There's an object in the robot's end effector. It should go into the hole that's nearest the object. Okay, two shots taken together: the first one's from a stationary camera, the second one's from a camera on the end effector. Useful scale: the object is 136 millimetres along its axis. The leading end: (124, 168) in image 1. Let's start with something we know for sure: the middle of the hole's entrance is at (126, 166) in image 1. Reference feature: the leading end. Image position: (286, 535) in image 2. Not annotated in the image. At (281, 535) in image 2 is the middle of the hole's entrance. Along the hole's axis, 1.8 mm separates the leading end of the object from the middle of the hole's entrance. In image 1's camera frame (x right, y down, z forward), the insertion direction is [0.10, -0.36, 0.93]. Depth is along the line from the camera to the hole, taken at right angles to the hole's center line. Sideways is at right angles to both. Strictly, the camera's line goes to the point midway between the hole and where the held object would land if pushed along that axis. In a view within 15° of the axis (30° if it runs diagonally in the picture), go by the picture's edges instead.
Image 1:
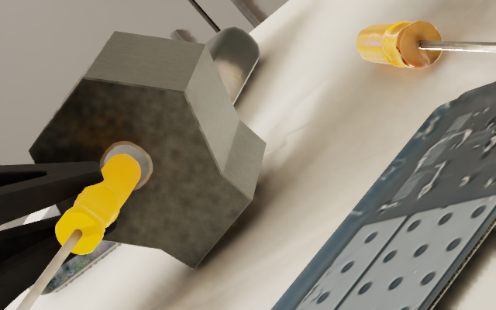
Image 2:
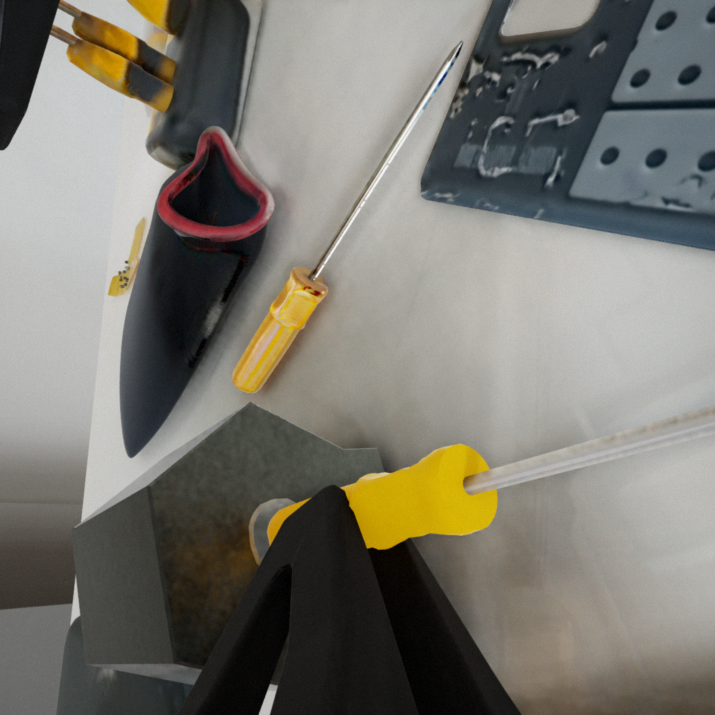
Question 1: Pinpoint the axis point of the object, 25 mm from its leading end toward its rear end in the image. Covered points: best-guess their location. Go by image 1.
(103, 198)
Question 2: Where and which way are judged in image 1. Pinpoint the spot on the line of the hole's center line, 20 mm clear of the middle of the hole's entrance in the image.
(113, 191)
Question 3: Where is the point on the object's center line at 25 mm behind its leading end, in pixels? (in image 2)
(358, 515)
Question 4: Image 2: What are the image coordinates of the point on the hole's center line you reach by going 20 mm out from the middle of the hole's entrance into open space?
(340, 518)
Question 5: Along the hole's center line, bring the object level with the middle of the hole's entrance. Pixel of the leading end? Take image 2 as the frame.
(281, 536)
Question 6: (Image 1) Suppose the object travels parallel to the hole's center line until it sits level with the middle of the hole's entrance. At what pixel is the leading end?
(125, 166)
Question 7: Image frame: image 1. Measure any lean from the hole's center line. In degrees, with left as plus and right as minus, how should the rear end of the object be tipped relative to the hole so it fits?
-3.9°
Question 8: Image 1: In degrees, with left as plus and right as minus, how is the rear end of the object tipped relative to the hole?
+3.9°
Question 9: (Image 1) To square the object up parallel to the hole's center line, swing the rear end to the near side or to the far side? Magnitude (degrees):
0.3 degrees to the far side
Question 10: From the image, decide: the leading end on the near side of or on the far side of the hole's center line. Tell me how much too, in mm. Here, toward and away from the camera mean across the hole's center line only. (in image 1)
0 mm
